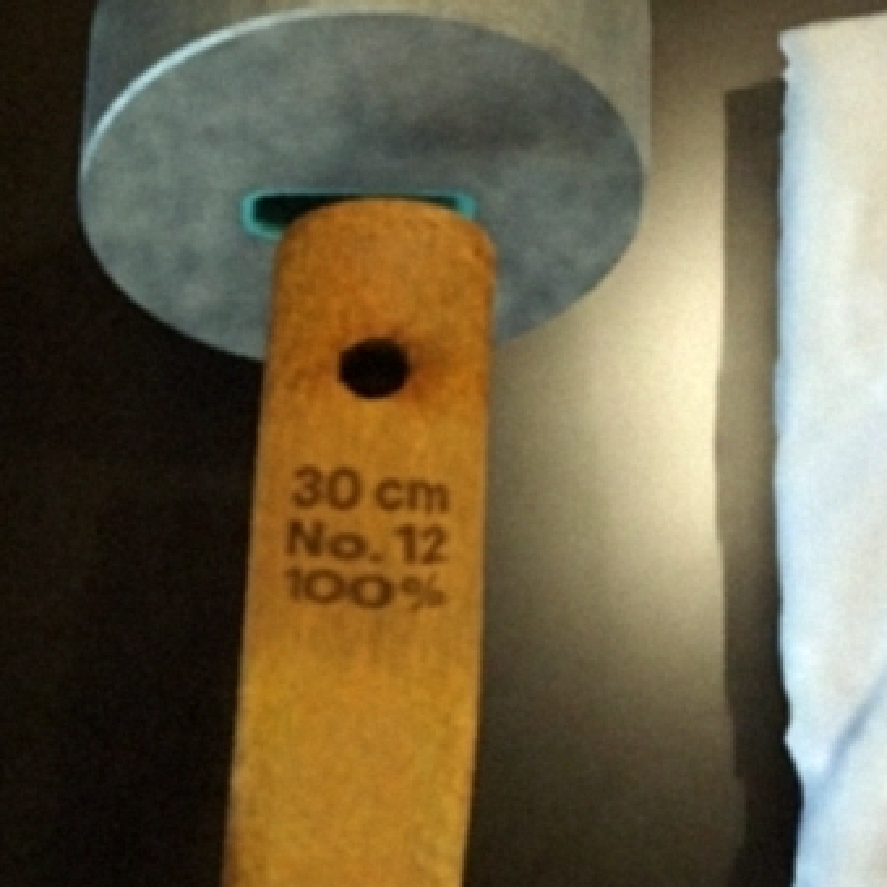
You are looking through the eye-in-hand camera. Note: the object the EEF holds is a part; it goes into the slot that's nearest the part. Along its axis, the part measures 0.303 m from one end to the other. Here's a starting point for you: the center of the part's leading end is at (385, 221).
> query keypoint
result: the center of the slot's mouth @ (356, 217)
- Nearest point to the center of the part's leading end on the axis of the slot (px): (353, 288)
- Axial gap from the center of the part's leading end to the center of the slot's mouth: 8.8 mm
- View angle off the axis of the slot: 54°
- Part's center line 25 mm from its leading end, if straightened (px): (375, 443)
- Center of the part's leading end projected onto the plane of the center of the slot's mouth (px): (388, 146)
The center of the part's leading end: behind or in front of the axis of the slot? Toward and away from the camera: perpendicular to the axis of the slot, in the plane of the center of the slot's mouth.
In front
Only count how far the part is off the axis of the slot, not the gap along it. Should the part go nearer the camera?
No
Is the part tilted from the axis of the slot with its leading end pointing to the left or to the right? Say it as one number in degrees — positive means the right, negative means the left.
1
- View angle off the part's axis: 49°
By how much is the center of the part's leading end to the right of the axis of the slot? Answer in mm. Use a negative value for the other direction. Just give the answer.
3.0
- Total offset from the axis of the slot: 11.9 mm
